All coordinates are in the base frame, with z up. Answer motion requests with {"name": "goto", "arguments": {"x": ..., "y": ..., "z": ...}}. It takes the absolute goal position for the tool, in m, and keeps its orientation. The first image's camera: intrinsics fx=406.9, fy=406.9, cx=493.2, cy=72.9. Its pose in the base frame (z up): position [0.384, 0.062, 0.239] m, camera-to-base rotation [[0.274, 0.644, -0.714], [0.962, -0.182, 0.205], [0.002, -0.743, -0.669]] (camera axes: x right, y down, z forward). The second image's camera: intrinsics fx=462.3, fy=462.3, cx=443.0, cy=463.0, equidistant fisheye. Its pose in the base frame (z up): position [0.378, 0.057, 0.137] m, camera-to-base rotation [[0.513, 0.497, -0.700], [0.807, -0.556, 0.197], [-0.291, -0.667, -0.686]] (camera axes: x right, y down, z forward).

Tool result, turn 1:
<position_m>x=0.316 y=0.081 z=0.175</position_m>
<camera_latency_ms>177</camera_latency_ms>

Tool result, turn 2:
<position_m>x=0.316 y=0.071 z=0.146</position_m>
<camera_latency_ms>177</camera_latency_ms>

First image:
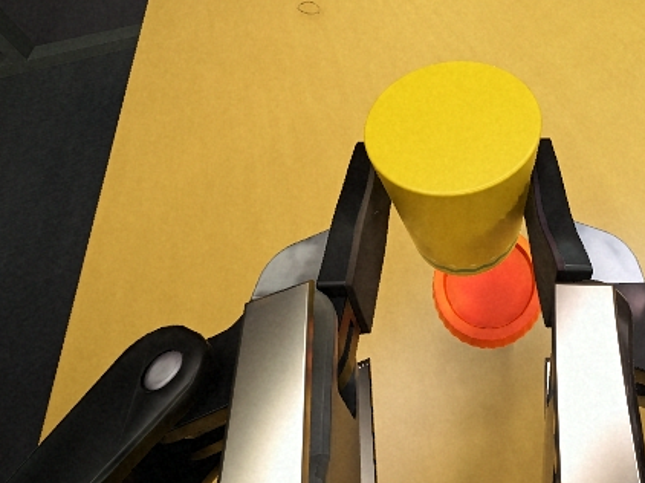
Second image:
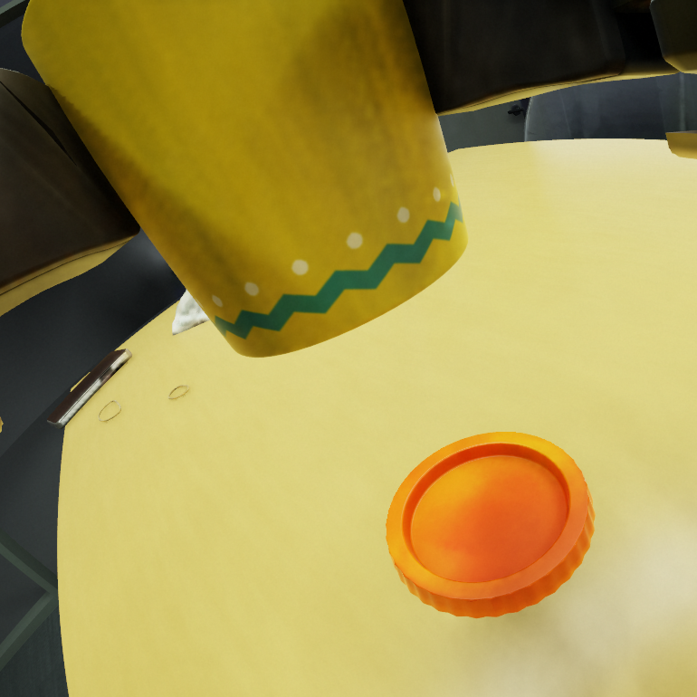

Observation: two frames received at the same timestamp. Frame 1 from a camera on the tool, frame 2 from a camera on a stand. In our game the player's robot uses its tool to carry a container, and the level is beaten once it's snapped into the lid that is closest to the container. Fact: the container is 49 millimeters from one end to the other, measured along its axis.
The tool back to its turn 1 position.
{"name": "goto", "arguments": {"x": 0.316, "y": 0.081, "z": 0.175}}
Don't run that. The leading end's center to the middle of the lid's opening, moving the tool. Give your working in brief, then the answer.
Now at x=0.316 y=0.071 z=0.146
Move by x=-0.005 y=0.008 z=-0.061
x: 0.316 - 0.005 = 0.311
y: 0.071 + 0.008 = 0.079
z: 0.146 - 0.061 = 0.085
=> {"name": "goto", "arguments": {"x": 0.311, "y": 0.079, "z": 0.085}}
